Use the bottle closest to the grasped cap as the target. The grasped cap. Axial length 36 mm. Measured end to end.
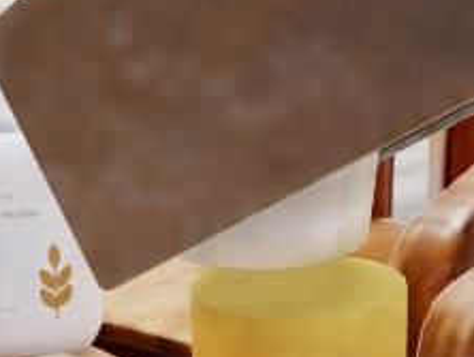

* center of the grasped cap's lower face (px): (235, 218)
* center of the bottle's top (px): (297, 283)
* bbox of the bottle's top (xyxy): [191, 253, 406, 319]
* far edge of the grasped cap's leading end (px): (238, 178)
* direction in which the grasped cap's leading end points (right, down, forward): [-0.06, 0.92, 0.39]
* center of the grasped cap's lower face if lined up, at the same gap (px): (296, 223)
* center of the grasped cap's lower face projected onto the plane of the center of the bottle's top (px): (236, 276)
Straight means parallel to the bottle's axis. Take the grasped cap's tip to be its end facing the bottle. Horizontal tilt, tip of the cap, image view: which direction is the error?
Left
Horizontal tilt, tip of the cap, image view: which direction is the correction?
Right
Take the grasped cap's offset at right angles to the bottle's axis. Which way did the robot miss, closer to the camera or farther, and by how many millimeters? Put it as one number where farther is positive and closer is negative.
+3.1 mm
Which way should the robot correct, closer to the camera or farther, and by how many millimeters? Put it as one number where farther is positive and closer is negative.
-3.1 mm
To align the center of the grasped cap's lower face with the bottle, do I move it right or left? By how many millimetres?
right, 7.1 mm
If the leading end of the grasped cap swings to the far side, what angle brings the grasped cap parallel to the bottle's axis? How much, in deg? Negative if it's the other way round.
-4.9
